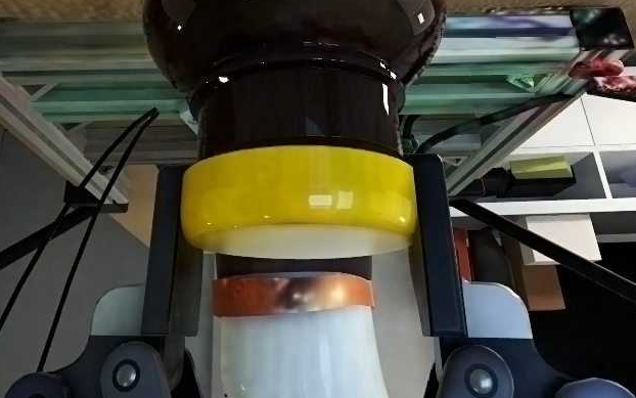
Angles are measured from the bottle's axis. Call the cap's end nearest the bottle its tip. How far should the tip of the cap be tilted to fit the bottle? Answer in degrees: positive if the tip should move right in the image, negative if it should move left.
-2°

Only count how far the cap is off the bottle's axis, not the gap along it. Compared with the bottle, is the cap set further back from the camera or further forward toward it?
Further back

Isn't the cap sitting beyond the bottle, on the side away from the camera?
Yes

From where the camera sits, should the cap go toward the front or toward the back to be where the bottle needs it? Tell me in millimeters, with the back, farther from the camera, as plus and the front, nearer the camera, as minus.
-4 mm
